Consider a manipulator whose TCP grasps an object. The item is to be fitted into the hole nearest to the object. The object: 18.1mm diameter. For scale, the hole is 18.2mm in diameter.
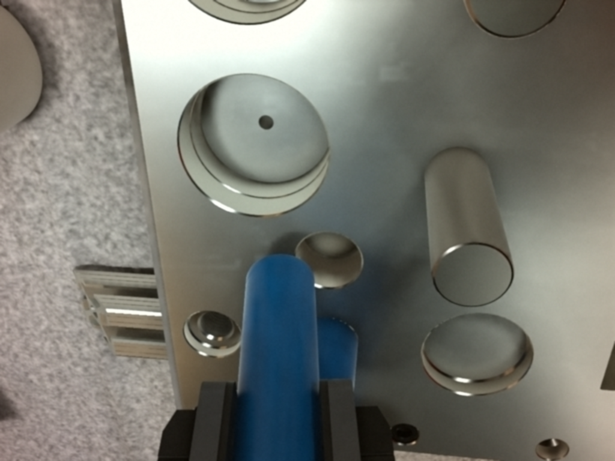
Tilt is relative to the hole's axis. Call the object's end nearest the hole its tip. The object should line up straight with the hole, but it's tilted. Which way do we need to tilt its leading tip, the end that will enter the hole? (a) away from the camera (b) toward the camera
a

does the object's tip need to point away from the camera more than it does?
yes

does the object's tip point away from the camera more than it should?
no

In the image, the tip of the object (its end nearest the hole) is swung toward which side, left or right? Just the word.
left

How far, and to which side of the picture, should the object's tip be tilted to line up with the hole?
9.8° to the right

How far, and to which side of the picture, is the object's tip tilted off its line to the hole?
9.8° to the left

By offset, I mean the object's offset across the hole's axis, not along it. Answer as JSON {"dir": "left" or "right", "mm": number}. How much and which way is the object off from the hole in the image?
{"dir": "left", "mm": 11.5}
